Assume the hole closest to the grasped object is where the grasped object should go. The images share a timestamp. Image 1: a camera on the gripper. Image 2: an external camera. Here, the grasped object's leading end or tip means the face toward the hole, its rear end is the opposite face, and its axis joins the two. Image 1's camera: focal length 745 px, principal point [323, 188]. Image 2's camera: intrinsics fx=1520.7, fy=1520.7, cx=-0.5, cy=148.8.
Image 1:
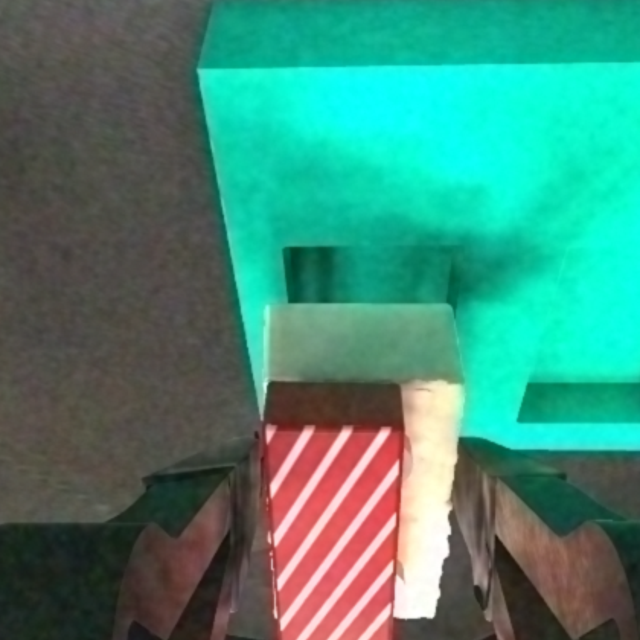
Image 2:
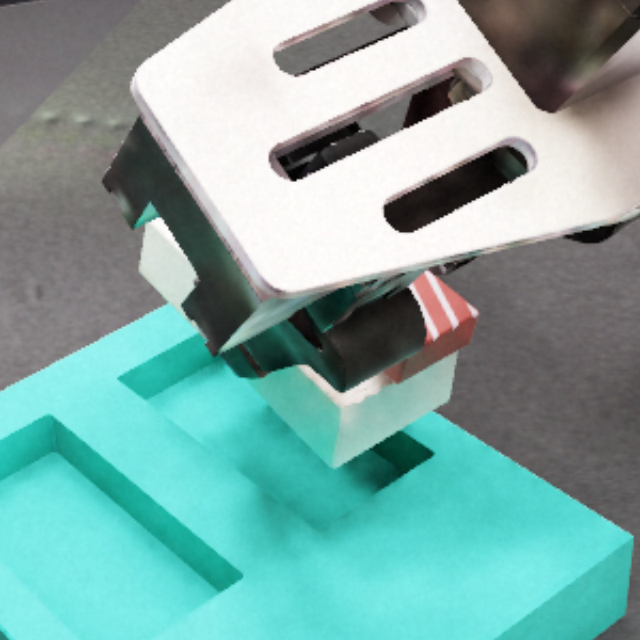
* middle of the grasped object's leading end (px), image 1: [355, 427]
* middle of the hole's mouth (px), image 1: [371, 346]
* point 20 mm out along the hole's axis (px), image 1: [373, 422]
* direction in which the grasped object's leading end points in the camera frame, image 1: [0.03, -0.51, 0.86]
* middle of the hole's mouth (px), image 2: [267, 413]
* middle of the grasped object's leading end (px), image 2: [286, 337]
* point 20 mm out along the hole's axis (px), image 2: [264, 348]
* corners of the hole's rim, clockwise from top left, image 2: [114, 377], [227, 317], [437, 453], [317, 531]
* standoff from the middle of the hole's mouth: 23 mm
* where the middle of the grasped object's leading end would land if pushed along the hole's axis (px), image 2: [289, 412]
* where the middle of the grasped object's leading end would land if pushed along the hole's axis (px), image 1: [354, 338]
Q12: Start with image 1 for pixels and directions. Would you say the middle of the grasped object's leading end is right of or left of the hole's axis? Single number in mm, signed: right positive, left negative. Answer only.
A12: -4
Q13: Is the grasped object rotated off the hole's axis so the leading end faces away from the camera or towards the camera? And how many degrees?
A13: away, 13°
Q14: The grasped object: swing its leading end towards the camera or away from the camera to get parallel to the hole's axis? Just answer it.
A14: towards
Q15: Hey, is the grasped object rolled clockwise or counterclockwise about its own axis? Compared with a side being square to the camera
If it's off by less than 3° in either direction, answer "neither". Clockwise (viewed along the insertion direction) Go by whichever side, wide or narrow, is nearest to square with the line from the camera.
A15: neither
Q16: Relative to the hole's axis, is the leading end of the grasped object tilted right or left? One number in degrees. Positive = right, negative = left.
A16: 0
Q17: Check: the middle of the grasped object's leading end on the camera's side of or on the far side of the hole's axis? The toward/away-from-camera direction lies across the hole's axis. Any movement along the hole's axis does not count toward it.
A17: camera's side
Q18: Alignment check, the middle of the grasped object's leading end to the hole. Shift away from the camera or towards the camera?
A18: away
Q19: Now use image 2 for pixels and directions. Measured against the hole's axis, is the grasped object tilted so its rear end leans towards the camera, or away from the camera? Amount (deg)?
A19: towards, 10°
